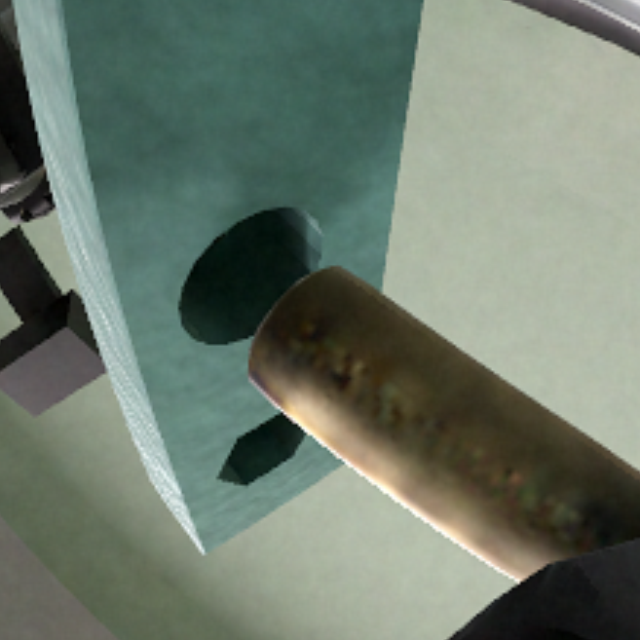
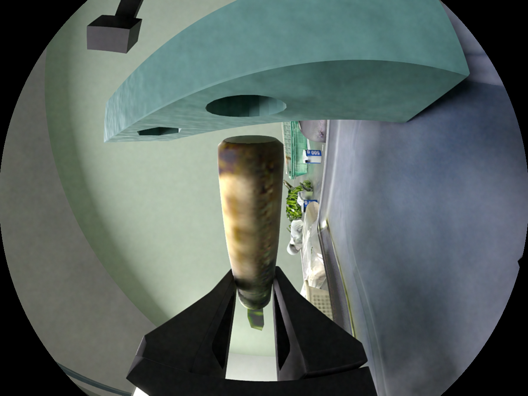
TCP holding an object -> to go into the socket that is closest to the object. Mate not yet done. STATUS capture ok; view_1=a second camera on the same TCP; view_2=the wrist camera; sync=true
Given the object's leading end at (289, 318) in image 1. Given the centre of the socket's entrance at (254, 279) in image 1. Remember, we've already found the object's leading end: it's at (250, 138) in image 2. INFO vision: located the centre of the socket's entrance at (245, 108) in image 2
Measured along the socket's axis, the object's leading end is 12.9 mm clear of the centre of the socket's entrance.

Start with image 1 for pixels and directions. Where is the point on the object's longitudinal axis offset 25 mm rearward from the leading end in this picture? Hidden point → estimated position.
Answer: (407, 408)
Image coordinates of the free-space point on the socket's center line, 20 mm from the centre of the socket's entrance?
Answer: (321, 351)
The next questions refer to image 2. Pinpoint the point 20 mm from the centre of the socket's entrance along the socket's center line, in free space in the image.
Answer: (246, 157)
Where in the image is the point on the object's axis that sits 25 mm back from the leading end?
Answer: (251, 197)
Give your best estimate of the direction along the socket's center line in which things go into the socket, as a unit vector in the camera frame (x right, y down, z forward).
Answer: [-0.02, -0.98, -0.21]
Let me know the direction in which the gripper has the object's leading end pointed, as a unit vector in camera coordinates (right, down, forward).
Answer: [0.01, -0.89, -0.46]
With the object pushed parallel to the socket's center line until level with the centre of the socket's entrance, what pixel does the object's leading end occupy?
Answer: (250, 106)
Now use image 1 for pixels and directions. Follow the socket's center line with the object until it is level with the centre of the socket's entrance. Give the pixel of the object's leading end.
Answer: (247, 272)
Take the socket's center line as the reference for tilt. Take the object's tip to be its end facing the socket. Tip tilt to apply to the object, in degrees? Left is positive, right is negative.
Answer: -8°
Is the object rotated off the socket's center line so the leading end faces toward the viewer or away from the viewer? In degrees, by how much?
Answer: 13° toward
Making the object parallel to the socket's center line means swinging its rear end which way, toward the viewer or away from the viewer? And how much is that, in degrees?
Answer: 13° toward
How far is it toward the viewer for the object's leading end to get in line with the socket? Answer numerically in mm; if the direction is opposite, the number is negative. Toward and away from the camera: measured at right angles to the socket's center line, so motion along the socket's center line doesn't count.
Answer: -3
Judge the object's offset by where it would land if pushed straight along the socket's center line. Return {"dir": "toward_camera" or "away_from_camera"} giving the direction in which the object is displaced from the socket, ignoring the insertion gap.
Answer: {"dir": "toward_camera"}
